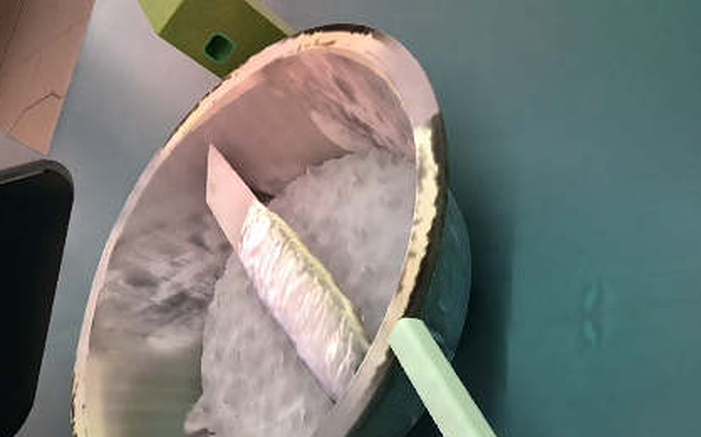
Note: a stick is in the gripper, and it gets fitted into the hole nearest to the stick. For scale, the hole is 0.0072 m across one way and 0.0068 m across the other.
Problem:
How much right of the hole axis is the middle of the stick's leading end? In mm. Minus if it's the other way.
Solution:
-2.2
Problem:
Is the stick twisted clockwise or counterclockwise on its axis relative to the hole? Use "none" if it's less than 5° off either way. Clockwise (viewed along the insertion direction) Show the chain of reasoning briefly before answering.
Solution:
Across its leading end, its midline runs from x=396, y=342 to x=411, y=316
Matched to the hole, that would run from x=393, y=341 to x=415, y=317
So it's rolled about 16° counterclockwise
So: Counterclockwise
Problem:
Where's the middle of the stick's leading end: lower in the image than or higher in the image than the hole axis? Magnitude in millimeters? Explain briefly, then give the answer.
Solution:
Leading end at x=404, y=329, hole at x=218, y=48
Gap along the axis ≈ 143.3 mm
Pushed straight in, it lands at x=206, y=31
Its miss has a component of 19.0 px up in the image
Scale that way ≈ 3.3 px/mm
Offset = 19.0 / 3.3 = 5.8 mm
So: Higher, 5.8 mm
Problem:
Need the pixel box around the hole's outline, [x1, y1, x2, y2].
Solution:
[204, 34, 232, 61]
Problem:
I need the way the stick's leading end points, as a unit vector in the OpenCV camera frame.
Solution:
[-0.48, -0.64, 0.61]
